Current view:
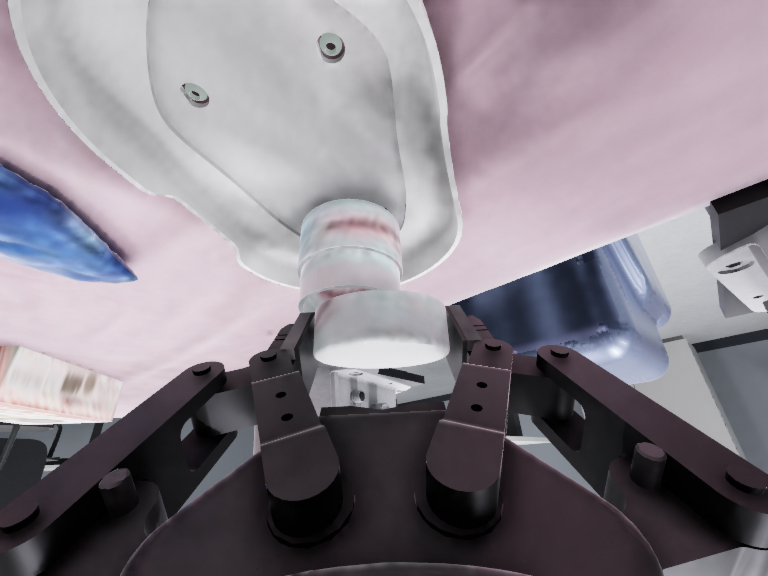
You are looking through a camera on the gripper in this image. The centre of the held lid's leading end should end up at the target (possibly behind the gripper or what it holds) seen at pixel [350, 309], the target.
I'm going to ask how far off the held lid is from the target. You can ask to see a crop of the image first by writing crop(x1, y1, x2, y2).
crop(210, 150, 480, 420)
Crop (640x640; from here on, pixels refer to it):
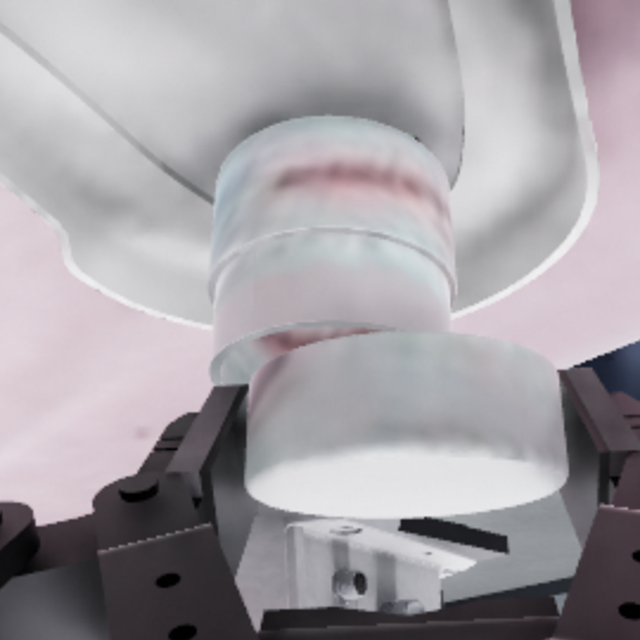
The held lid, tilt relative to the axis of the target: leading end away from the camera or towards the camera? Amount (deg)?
5° towards
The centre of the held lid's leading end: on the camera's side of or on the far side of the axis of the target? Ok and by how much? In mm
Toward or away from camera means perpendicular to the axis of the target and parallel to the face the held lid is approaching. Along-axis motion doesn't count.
3.3 mm to the camera's side
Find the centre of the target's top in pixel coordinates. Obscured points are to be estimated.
(333, 378)
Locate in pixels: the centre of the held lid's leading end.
(404, 387)
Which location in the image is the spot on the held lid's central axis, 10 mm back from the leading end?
(406, 441)
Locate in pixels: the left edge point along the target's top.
(209, 381)
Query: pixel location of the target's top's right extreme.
(455, 375)
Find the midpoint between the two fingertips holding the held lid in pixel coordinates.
(406, 431)
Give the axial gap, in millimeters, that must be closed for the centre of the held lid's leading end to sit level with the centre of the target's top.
3.6 mm
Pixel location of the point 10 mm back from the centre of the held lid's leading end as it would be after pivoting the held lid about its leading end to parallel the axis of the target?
(406, 439)
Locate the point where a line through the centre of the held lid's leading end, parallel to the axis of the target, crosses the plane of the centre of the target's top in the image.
(403, 369)
